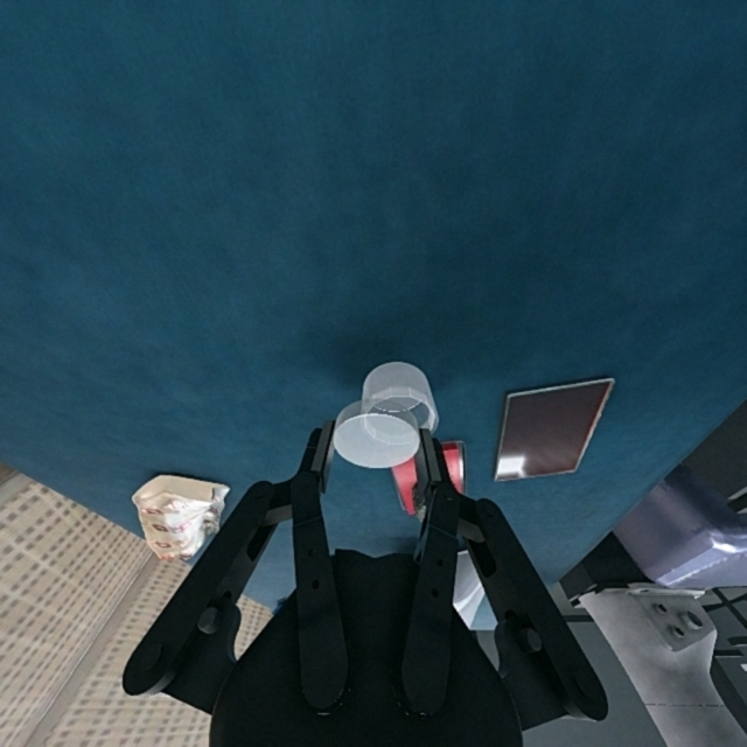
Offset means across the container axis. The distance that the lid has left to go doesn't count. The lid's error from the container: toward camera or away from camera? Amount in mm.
Away from camera, 2.1 mm.
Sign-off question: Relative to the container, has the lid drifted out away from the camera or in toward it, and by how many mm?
Out away from the camera, 2.1 mm
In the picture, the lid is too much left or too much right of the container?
Too much left
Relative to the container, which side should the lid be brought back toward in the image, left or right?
Right
